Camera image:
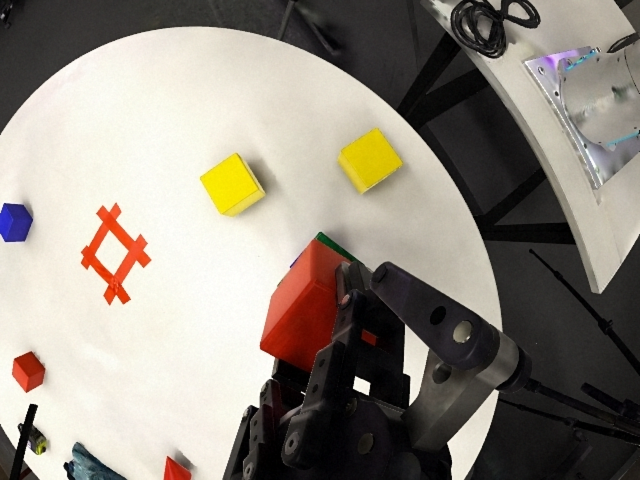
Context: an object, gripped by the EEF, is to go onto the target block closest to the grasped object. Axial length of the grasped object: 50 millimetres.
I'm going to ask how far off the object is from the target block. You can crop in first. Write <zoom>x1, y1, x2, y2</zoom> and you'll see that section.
<zoom>220, 180, 420, 380</zoom>
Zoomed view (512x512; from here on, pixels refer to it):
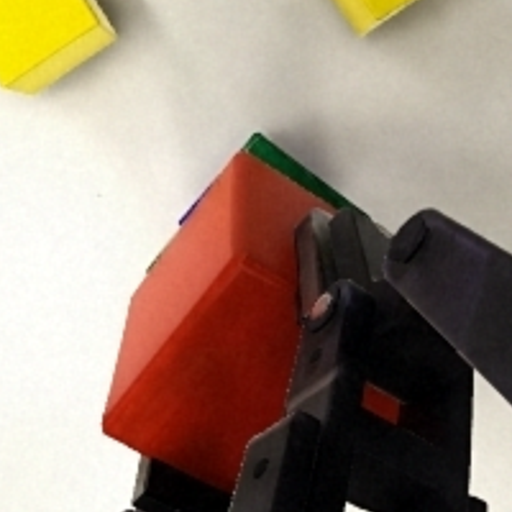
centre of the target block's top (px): (272, 265)
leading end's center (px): (266, 278)
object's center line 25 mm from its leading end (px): (268, 337)
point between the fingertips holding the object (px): (266, 321)
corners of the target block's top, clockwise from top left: (261, 134), (401, 254), (282, 388), (142, 273)
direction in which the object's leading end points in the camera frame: [-0.01, -0.37, 0.93]
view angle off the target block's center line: 10 deg
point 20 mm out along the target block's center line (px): (274, 278)

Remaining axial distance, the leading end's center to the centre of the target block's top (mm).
Unclear from nearly end-on: probably 9 to 31 mm. A side view would help.
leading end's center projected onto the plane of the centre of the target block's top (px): (264, 265)
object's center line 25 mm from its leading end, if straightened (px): (269, 299)

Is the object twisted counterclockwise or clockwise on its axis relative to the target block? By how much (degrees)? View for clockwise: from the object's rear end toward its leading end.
6 deg counterclockwise

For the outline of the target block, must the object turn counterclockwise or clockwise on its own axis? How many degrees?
6 deg clockwise

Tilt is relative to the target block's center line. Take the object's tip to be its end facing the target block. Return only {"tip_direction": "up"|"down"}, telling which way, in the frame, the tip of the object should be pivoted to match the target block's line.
{"tip_direction": "down"}

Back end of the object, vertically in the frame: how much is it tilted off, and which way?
20°, down
